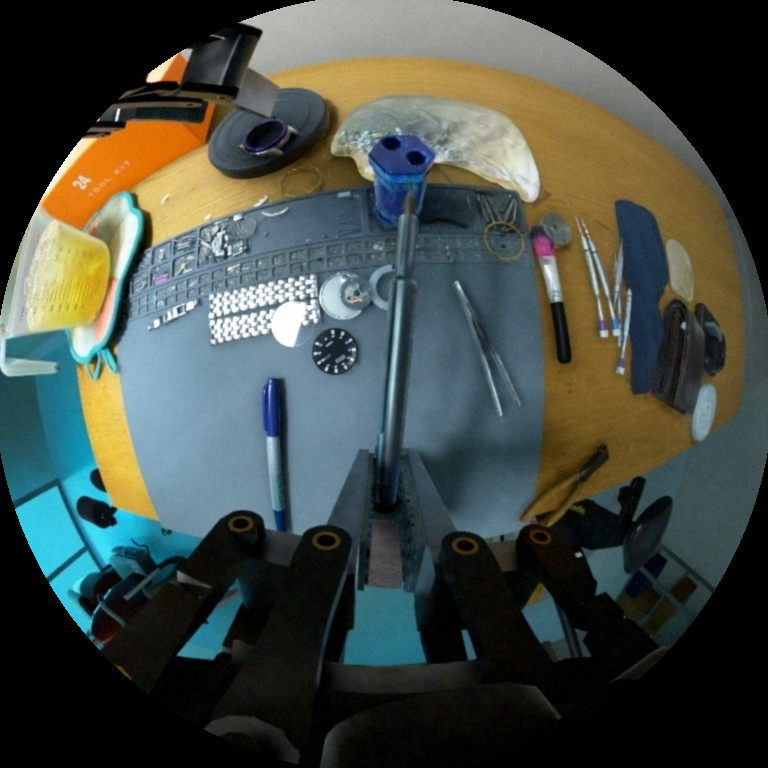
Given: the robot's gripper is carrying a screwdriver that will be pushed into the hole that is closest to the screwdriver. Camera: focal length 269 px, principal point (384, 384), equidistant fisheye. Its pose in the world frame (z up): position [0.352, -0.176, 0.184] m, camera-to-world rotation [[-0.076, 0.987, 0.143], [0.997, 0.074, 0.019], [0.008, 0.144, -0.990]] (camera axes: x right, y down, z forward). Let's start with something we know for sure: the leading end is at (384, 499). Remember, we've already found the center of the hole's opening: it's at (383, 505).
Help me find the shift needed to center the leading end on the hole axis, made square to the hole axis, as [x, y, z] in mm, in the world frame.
[0.0, 0.0, 1.7]
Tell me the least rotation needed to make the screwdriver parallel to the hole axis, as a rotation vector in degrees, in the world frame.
[0, -2, 0]
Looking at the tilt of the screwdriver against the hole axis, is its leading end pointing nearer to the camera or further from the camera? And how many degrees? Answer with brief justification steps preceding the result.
If it were straight, the screwdriver would be seen about 57° from end-on
It's seen about 55° from end-on
Its rear end leans 57 - 55 = 2° nearer to the camera, so its leading end points further from the camera
Answer: 2° further
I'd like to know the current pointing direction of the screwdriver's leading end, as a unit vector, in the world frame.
[1.00, 0.00, -0.04]
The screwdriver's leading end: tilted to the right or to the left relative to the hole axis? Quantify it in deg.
0°
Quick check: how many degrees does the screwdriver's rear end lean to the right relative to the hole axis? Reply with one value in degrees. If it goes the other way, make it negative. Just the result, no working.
0
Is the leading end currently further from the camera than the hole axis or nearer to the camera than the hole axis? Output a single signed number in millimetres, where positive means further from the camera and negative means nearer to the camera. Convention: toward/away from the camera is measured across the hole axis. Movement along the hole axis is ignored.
+1.7
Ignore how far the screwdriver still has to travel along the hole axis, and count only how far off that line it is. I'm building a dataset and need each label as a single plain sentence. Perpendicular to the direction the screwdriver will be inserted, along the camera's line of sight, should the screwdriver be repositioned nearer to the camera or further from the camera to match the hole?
It should be repositioned nearer to the camera.
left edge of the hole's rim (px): (368, 503)
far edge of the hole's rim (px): (384, 497)
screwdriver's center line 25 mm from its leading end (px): (389, 451)
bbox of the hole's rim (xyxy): [368, 497, 398, 513]
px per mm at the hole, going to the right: 2.2
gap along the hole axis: 2.4 mm
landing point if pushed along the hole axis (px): (383, 503)
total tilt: 2°
